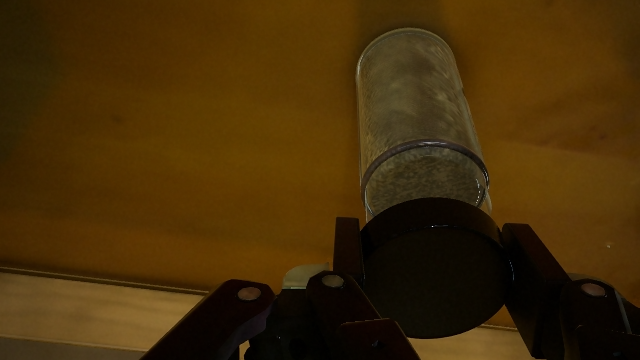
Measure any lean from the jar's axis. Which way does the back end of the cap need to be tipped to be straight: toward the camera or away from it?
The back end needs to be tipped away from the camera.
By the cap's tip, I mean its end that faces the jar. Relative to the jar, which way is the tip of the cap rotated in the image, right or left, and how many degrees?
Left, 2 degrees
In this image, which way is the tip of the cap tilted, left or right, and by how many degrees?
Left, 2 degrees
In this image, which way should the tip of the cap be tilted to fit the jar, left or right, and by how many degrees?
Right, 2 degrees
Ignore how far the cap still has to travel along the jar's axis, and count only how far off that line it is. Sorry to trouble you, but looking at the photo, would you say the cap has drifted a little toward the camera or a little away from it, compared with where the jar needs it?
toward
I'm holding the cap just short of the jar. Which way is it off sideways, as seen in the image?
Left.
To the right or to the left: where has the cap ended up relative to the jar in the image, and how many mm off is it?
To the left, 2.3 mm
